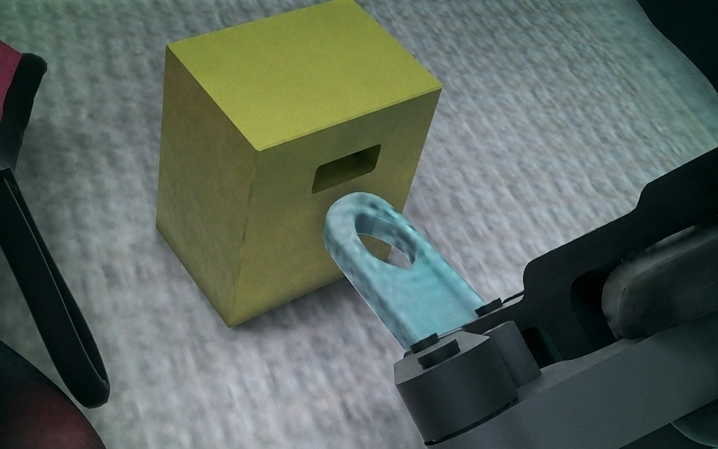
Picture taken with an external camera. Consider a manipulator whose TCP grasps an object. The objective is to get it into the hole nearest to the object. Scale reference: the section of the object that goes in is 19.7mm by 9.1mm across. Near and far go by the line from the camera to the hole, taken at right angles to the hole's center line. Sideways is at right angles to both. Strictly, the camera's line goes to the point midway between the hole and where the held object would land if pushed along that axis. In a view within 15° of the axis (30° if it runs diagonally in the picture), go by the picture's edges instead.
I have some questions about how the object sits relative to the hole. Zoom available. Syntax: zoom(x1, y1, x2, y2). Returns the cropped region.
zoom(250, 80, 500, 330)
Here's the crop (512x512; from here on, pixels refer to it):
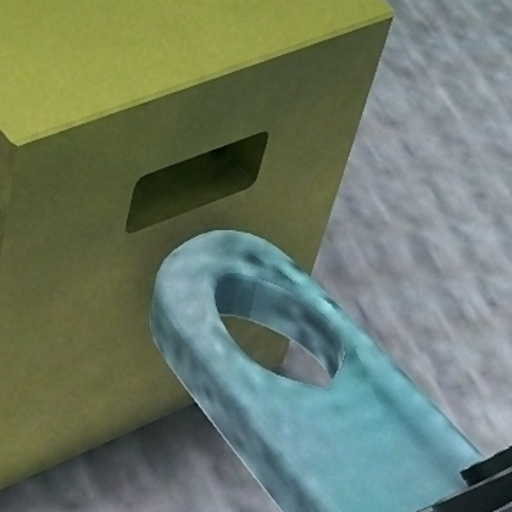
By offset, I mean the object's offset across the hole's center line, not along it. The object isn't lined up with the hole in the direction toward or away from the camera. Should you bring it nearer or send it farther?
Nearer
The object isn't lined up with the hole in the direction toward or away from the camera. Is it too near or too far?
Too far
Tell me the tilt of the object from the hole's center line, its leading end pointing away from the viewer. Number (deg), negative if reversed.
1
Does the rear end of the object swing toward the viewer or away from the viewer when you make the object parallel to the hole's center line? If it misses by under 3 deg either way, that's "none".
none
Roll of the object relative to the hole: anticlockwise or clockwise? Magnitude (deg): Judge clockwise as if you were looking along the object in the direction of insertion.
Anticlockwise, 3 deg
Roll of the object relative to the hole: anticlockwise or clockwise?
Anticlockwise
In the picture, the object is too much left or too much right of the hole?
Too much left
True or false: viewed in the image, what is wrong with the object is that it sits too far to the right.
False
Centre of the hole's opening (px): (197, 182)
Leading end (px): (187, 258)
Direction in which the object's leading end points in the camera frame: [-0.58, -0.66, 0.49]
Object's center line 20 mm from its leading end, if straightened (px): (285, 369)
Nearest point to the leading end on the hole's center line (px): (227, 214)
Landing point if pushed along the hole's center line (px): (158, 225)
